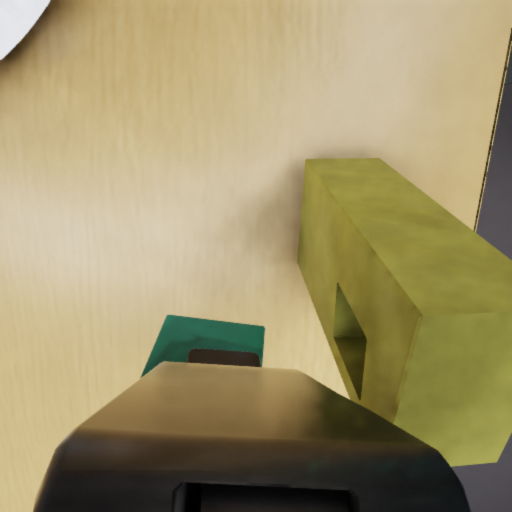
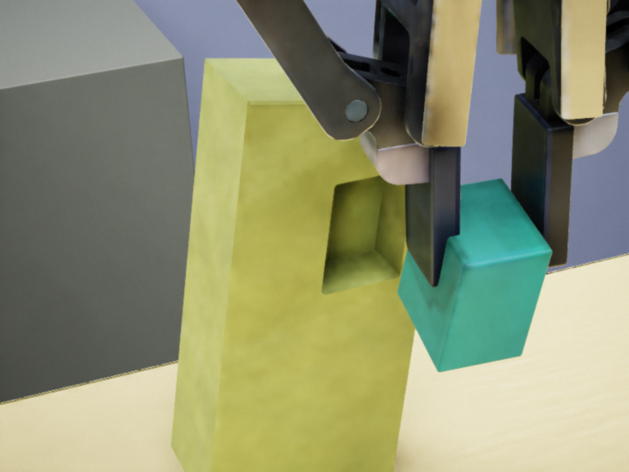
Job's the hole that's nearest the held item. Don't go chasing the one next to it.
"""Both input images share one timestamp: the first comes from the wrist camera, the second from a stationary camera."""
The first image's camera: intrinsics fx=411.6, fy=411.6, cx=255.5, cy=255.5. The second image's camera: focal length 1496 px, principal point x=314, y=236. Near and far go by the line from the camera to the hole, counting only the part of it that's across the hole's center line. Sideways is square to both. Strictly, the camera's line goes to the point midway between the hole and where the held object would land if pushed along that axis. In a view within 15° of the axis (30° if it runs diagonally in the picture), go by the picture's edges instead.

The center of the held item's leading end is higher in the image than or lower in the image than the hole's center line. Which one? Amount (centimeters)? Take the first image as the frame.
1.4 cm lower
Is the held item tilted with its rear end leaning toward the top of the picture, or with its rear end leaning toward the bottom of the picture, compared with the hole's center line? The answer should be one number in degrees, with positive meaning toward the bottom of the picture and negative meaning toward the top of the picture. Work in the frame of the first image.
-10
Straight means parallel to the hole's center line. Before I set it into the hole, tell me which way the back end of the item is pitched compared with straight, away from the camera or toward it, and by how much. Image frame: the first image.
Away from the camera by 5°
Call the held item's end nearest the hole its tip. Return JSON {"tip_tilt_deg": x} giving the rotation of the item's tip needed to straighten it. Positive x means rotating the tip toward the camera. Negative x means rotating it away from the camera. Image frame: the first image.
{"tip_tilt_deg": -5}
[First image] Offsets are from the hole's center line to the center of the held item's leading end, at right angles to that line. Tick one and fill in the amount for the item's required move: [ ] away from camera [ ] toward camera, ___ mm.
Away from camera, 4 mm
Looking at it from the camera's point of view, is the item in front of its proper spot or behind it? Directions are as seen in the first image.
front
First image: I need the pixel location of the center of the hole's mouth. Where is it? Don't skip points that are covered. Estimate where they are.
x=347, y=337
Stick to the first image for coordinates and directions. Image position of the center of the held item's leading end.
x=259, y=385
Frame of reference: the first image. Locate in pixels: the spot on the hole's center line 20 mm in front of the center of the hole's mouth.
x=291, y=340
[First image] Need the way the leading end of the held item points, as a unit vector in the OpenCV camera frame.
[0.99, 0.11, -0.02]
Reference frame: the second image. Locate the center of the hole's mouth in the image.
x=368, y=232
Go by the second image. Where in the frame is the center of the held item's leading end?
x=448, y=235
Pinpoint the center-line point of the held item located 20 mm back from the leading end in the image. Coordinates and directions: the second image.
x=476, y=281
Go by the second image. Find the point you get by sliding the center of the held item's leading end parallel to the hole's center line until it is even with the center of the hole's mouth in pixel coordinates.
x=396, y=188
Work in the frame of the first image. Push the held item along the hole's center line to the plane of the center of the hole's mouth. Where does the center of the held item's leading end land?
x=356, y=378
